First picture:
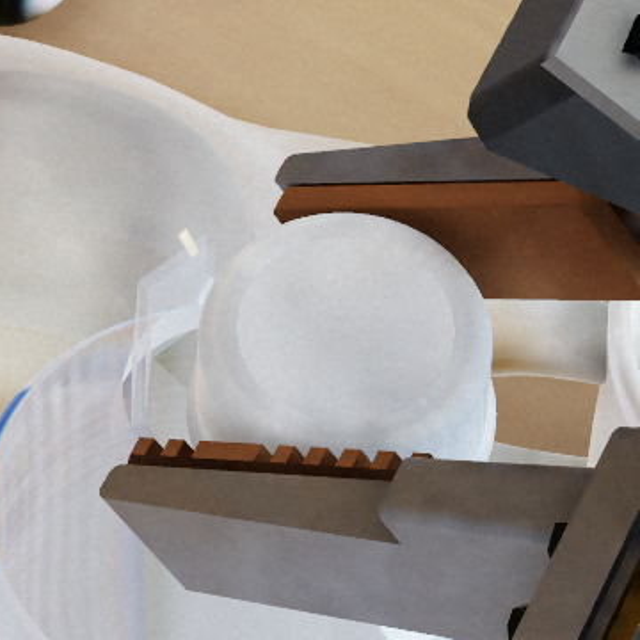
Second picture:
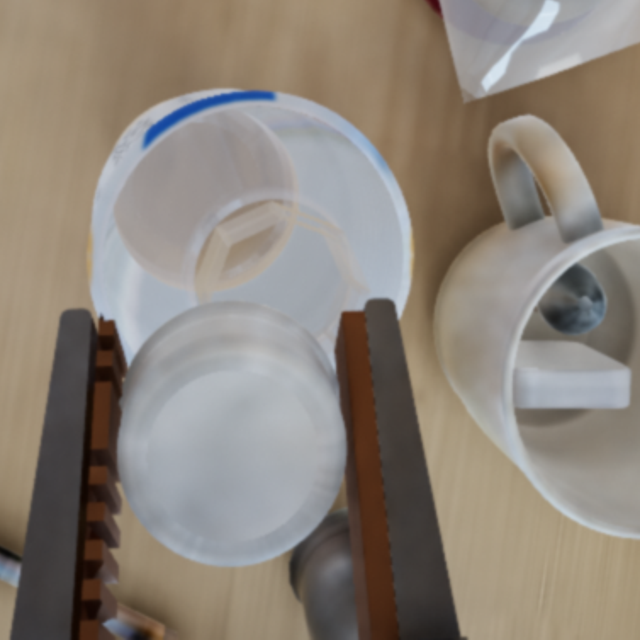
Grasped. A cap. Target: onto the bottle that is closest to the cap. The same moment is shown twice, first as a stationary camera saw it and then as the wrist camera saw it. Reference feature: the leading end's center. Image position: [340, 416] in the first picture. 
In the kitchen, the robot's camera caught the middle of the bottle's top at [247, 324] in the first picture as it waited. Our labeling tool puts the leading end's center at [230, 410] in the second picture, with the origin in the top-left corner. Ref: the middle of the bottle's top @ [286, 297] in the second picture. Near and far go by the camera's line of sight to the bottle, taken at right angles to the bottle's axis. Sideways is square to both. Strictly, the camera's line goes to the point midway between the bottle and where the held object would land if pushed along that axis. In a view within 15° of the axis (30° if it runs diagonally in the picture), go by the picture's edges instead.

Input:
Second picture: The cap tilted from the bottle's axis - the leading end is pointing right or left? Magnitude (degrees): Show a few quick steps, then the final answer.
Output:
Leading end at [230, 410]
10 mm back along its center line: [231, 435]
If it were straight, that would be at [238, 434]
The difference has a component of 6.4 px left
At about 8.03 px/mm, that's 6.4 / 8.03 = 0.8 mm
Its rear end leans asin(0.8 / 10) = 5° that way, so its leading end points right
Final answer: right, 5°

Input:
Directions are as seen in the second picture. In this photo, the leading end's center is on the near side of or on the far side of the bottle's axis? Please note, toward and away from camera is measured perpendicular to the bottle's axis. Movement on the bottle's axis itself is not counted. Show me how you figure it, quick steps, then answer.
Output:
The second picture: leading end at [230, 410], bottle at [286, 297]
The first picture: leading end at [340, 416], bottle at [247, 324]
Let g be the gap along the axis, d the offset away from the second picture's camera, and s the offset to the right in the second picture
s ≈ -14.0 mm
In the second picture it looks 6.8 mm out along the axis: 0.24 g + 0.95 d + 0.2 s = 6.8
In the first picture it looks -8.6 mm out along the axis: 0.58 g + 0.04 d + 0.81 s = -8.6
Solving: g = 4.1 mm, d = 9.1 mm
Final answer: far side

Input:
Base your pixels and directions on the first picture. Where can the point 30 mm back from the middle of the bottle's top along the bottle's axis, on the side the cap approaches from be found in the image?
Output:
[256, 141]

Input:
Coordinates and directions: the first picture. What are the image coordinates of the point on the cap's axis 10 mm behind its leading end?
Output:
[343, 365]

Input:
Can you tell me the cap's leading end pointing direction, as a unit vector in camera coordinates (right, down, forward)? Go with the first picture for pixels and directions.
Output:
[0.07, 0.53, 0.84]

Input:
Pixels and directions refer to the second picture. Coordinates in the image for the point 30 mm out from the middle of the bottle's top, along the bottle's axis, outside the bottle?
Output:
[327, 348]

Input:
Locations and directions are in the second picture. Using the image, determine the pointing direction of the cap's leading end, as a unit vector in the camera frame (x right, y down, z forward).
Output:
[-0.06, 0.00, 1.00]

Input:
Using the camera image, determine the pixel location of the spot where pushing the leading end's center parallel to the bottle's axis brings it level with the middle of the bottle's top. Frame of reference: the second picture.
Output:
[227, 401]

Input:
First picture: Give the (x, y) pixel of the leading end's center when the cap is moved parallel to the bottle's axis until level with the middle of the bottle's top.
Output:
[337, 440]

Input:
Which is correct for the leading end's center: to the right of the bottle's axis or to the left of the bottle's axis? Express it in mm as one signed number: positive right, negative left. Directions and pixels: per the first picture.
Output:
10.0

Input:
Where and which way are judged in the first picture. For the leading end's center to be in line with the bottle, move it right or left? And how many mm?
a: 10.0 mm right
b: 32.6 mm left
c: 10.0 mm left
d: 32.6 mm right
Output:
c
